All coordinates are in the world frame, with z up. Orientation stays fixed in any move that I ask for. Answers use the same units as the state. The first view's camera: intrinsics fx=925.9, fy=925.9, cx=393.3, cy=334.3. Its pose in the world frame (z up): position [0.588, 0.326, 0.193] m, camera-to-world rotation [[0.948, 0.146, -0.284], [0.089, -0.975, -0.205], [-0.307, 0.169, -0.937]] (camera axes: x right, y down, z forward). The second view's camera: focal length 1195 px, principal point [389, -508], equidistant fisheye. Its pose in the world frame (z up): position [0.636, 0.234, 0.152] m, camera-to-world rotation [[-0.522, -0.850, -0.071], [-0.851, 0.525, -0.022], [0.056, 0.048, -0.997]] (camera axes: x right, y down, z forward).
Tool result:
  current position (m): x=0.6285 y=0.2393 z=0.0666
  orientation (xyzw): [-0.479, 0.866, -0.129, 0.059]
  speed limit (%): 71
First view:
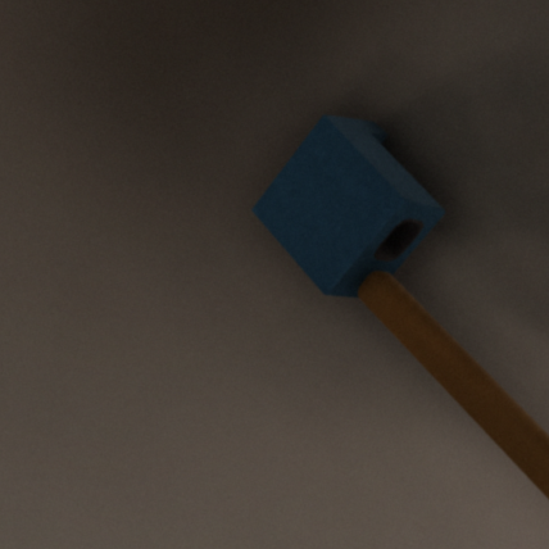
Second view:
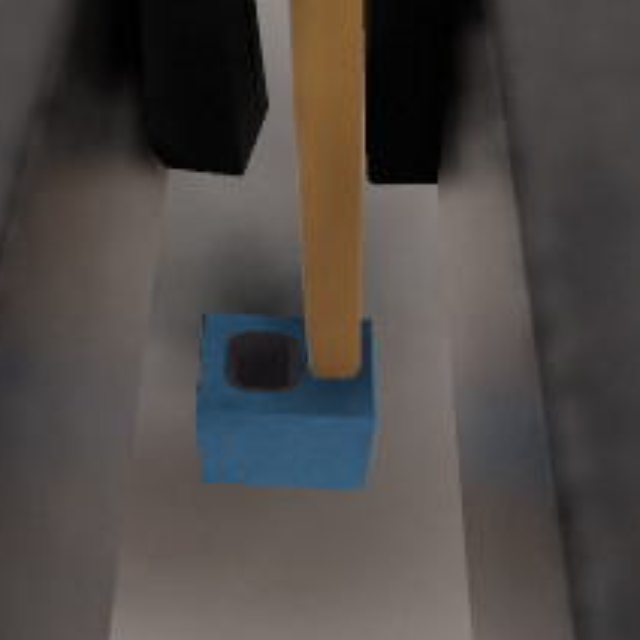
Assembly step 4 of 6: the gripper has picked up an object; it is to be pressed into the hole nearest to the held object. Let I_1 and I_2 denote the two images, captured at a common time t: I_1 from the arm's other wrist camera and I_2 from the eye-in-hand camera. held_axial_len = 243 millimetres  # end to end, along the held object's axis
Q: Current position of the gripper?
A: x=0.6285 y=0.2393 z=0.0666

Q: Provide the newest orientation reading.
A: [-0.479, 0.866, -0.129, 0.059]

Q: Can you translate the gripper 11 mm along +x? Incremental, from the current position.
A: x=0.0110 y=0.0000 z=0.0000
